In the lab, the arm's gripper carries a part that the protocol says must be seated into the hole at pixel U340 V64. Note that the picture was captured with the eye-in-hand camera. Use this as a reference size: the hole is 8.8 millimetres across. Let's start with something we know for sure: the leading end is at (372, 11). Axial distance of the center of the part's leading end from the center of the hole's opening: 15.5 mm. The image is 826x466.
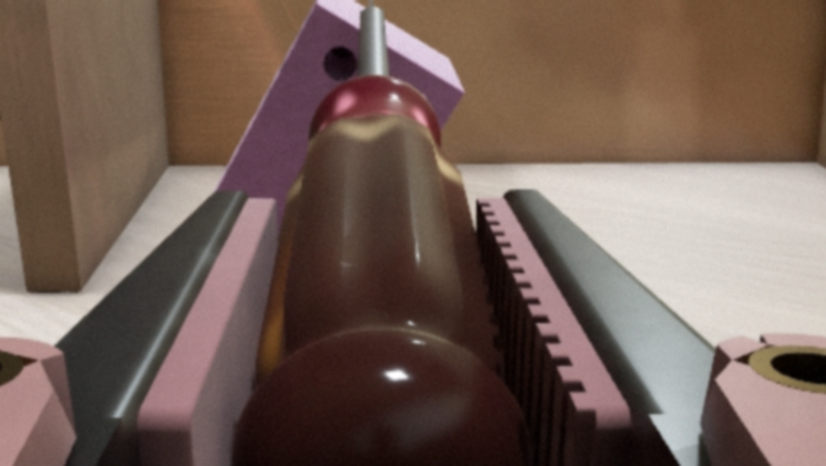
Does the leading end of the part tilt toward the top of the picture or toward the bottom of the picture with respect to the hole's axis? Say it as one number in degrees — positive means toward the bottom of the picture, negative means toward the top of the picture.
-4
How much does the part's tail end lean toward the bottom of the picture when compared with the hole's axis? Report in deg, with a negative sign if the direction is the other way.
4
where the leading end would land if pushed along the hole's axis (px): (371, 3)
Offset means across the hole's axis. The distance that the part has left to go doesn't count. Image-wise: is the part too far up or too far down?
Too far up
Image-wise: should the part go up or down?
Down
